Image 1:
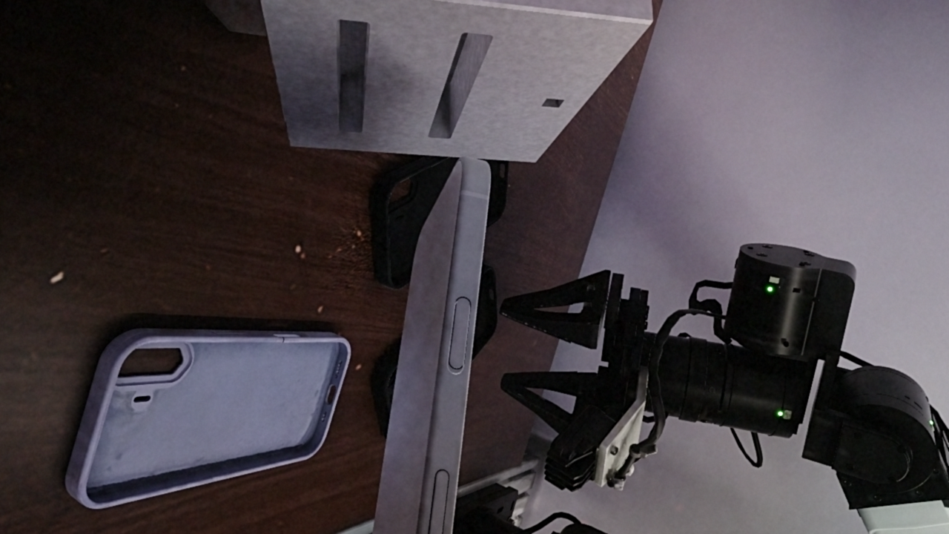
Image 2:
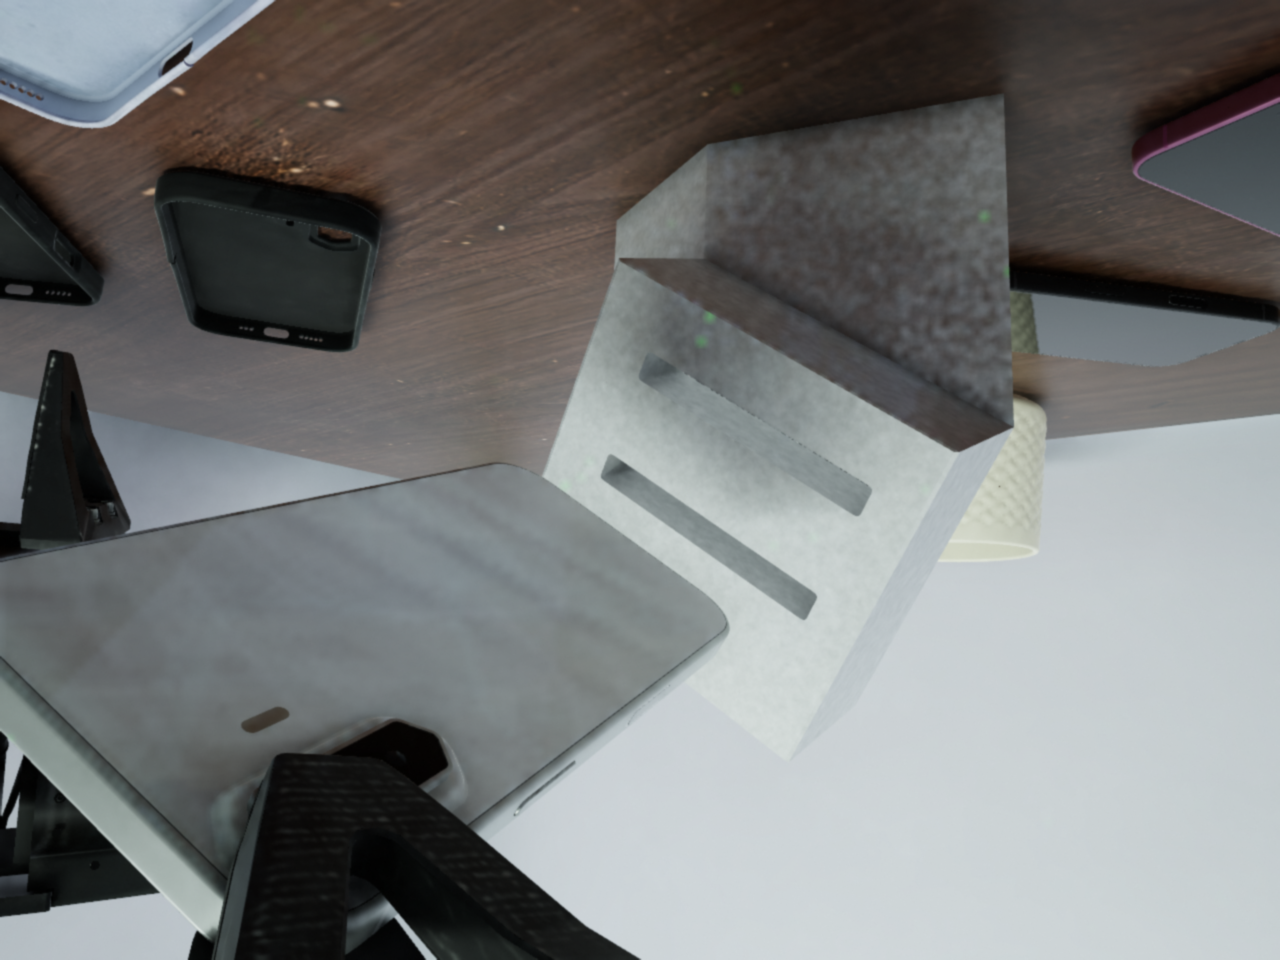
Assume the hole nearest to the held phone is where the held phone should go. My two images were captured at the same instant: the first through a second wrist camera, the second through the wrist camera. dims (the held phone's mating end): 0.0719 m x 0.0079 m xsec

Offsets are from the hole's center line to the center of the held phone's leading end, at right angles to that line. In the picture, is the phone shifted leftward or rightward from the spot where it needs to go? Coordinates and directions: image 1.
It's shifted leftward.
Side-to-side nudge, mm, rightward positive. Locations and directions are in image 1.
2 mm
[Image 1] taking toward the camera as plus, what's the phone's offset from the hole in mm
-5 mm
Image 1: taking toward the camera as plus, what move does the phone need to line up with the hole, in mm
+5 mm
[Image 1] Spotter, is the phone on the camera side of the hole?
No
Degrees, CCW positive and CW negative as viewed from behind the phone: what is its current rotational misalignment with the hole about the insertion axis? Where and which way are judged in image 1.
-4°
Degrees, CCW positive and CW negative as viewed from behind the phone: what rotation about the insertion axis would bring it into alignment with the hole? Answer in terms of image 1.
4°
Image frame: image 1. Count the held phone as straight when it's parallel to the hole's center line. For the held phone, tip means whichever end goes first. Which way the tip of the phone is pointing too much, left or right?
It points too much to the right.
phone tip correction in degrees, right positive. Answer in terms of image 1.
-7
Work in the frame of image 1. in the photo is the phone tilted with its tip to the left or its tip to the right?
right
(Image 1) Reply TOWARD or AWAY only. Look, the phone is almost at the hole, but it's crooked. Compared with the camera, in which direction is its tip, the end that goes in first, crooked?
AWAY
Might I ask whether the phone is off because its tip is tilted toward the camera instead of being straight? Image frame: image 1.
No
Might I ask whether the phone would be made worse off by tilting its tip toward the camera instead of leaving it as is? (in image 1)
No
